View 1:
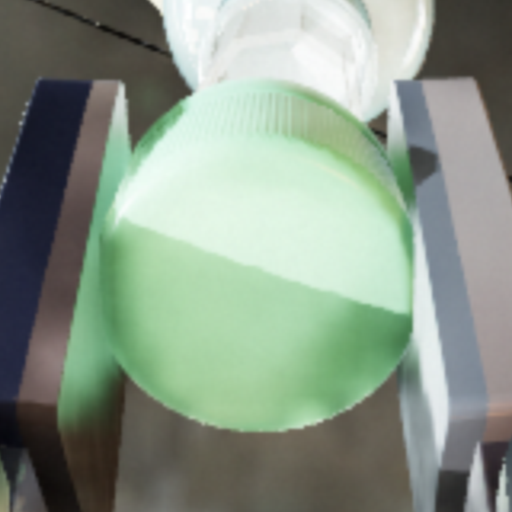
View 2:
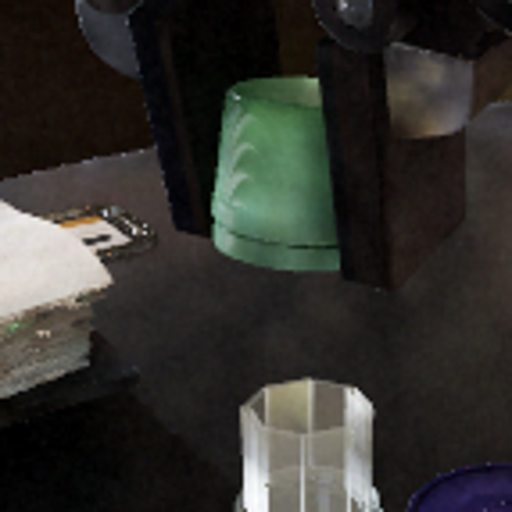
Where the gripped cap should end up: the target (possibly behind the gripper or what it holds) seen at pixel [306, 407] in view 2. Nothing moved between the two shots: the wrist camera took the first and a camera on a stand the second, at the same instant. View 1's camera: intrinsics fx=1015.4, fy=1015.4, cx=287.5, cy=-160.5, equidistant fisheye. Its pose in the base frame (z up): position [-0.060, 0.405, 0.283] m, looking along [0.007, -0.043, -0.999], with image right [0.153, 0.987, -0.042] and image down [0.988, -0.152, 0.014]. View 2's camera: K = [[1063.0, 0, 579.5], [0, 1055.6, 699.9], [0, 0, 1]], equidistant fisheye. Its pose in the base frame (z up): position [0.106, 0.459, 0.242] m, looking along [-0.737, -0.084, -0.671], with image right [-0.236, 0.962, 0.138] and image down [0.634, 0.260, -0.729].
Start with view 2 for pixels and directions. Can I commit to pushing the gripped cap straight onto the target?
No. Swing the gripped cap's rear end 5° to the left, pivoting on its leading end. Then guide it straight on.
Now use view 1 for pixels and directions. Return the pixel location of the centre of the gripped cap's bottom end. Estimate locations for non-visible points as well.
(260,203)
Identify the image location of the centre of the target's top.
(280,109)
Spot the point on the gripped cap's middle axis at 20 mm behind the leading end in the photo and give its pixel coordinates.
(258,285)
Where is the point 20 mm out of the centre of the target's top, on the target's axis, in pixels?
(270,163)
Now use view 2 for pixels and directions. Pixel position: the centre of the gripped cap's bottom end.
(300,243)
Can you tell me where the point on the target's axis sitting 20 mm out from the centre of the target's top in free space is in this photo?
(308,288)
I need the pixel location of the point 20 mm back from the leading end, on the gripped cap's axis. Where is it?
(316,109)
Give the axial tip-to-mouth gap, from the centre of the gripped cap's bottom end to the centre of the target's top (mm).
27.5 mm
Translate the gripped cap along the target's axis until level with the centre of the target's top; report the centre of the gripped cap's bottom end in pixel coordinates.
(298,409)
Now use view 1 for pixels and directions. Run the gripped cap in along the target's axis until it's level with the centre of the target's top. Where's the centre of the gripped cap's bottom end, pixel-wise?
(275,121)
